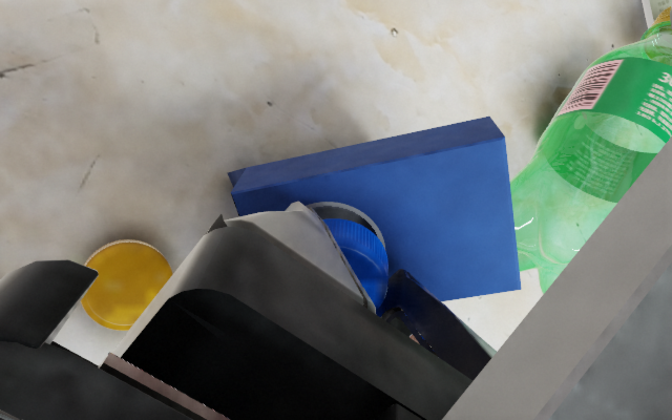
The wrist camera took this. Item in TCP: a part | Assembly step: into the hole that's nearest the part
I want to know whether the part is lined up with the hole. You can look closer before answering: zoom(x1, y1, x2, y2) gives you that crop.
zoom(220, 110, 460, 350)
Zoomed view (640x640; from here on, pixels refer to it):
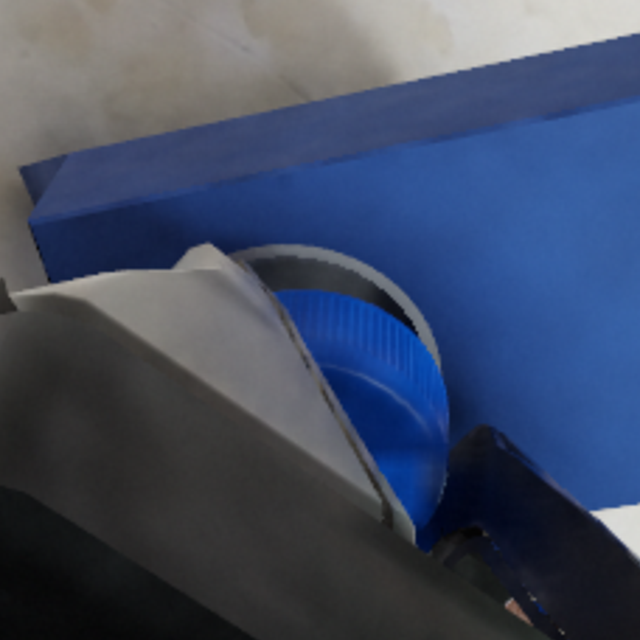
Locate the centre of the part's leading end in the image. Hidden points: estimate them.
[307, 411]
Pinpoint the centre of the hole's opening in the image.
[292, 379]
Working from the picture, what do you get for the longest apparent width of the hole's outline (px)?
272 px
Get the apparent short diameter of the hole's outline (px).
233 px
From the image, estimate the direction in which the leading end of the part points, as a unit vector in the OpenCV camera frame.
[0.05, -0.46, 0.89]
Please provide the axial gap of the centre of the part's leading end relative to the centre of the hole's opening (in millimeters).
6.9 mm
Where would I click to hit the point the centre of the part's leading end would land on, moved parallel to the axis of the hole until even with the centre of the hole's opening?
[312, 378]
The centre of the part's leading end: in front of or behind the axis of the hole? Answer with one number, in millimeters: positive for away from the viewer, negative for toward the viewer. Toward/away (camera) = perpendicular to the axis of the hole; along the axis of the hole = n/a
-0.6
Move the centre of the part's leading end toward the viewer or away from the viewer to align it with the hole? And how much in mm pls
away, 0.6 mm
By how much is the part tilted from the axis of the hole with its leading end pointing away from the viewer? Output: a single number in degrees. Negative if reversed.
-1
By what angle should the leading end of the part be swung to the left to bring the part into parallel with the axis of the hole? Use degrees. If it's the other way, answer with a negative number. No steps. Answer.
-1
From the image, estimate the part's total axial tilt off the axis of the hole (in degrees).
2°
